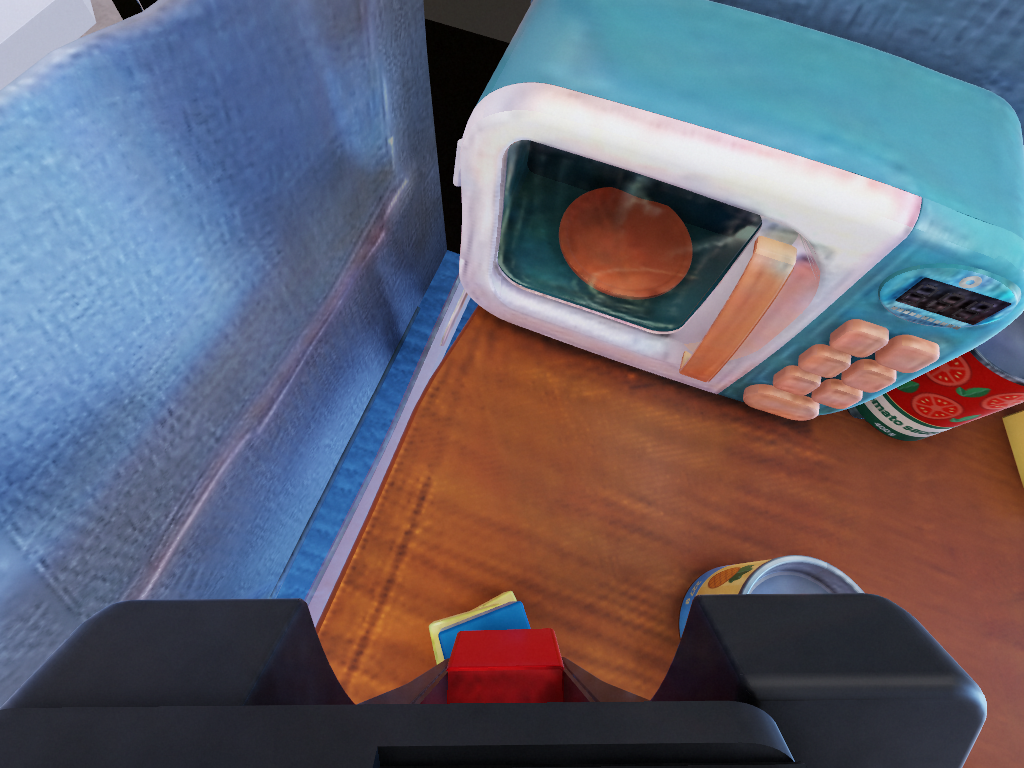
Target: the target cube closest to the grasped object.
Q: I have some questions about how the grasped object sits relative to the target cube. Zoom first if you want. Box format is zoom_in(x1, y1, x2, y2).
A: zoom_in(410, 468, 710, 768)
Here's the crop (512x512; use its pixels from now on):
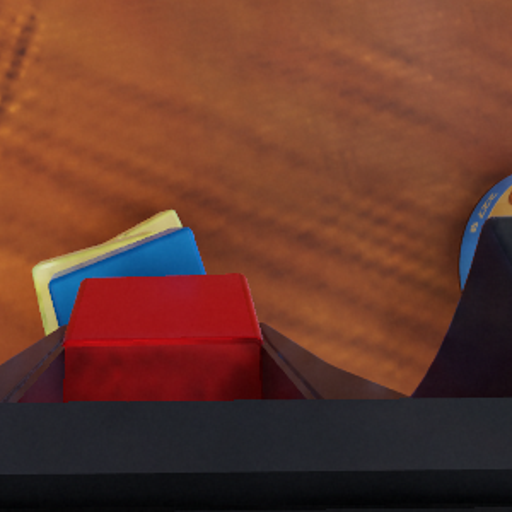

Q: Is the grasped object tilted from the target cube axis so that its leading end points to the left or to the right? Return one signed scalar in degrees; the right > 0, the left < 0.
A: 5

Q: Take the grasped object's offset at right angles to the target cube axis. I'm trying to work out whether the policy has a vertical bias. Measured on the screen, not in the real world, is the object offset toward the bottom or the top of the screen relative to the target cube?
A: Bottom

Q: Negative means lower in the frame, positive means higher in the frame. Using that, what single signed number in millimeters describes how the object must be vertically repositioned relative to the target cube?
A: +3.8 mm

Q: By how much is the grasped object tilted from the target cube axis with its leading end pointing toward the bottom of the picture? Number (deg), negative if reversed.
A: -15

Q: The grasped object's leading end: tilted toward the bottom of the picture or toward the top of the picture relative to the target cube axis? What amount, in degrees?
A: up, 15°

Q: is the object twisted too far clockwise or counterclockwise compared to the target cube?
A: clockwise

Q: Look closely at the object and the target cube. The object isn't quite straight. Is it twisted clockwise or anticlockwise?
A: clockwise
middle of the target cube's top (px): (144,334)
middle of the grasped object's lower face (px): (164,362)
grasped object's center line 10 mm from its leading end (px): (164,389)
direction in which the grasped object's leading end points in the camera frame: [-0.01, 0.14, 0.99]
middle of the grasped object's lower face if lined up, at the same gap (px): (147,338)
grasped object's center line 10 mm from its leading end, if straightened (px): (170,370)
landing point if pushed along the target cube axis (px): (160,357)
